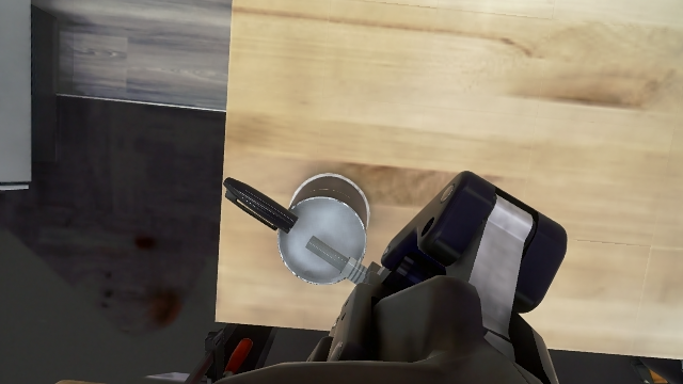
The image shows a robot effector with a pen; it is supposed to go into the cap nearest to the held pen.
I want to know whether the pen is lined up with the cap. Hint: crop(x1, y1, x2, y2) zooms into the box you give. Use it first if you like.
crop(270, 190, 380, 300)
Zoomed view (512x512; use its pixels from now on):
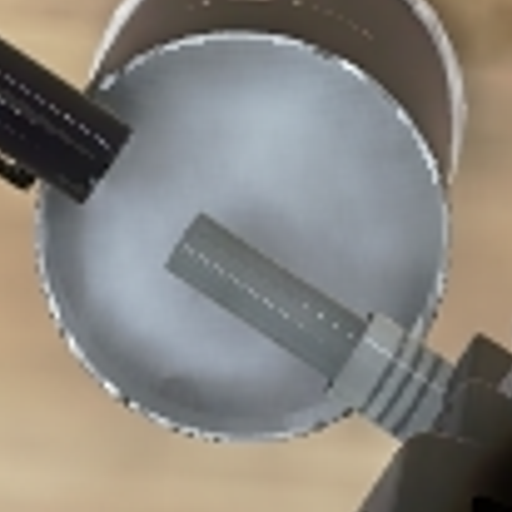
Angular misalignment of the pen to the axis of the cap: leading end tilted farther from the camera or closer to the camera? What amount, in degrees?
farther, 9 degrees
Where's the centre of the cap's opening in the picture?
(108, 166)
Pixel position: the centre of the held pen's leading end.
(183, 239)
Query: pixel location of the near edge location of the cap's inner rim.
(108, 166)
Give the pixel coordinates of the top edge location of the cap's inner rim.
(130, 135)
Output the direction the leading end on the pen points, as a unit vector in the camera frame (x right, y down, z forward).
[-0.84, -0.54, 0.09]
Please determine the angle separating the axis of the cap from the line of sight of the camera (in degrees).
89 degrees
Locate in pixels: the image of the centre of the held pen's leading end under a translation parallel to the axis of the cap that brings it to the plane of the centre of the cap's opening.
(97, 182)
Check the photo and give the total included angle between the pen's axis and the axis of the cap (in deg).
9 degrees
